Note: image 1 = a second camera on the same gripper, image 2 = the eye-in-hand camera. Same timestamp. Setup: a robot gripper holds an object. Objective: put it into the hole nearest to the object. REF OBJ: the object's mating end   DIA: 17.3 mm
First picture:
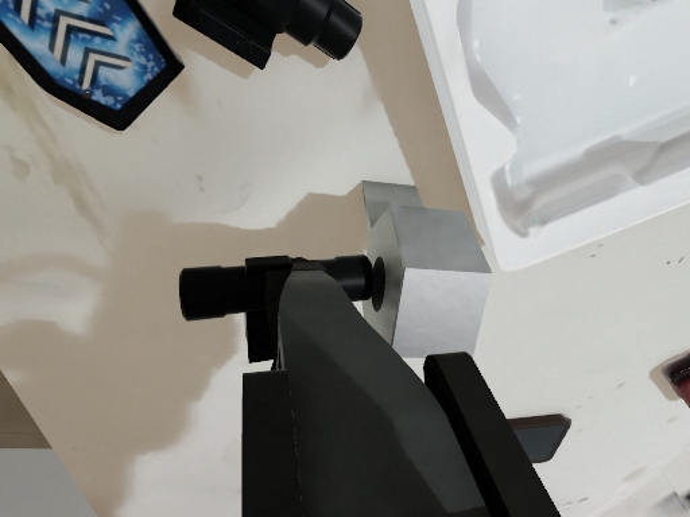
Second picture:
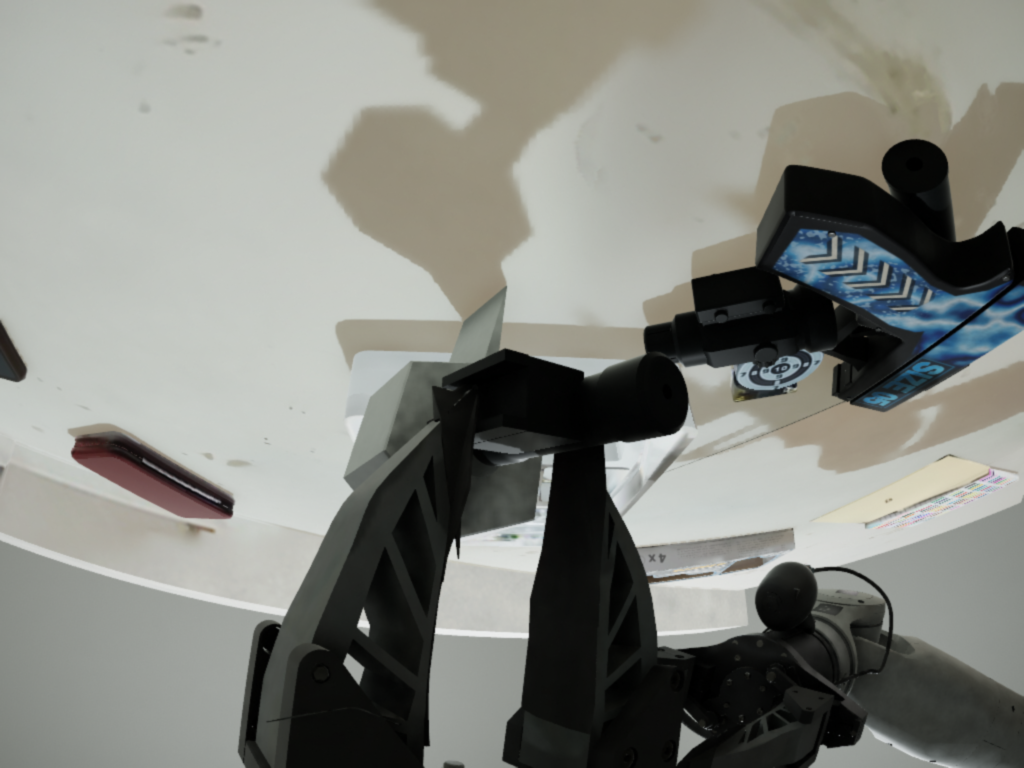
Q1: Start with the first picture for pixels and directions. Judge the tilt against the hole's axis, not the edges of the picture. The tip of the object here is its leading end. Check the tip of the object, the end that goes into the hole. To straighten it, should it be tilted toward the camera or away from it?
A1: Toward the camera

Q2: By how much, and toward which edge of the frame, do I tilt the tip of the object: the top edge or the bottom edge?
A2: 9° toward the bottom edge

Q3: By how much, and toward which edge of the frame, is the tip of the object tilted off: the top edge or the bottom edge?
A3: 9° toward the top edge

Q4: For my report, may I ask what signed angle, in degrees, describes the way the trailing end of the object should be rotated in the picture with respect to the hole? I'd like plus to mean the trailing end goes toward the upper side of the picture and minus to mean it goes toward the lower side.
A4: +9°

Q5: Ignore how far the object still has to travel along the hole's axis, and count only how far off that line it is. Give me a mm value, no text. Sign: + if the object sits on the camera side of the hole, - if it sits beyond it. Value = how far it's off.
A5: 0.9

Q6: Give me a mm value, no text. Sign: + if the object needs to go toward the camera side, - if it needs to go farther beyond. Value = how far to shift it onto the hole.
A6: -0.9

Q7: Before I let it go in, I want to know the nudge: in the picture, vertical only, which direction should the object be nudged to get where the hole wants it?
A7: Down

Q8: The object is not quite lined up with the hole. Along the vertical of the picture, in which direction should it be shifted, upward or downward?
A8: Downward

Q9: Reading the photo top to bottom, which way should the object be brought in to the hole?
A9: Toward the bottom
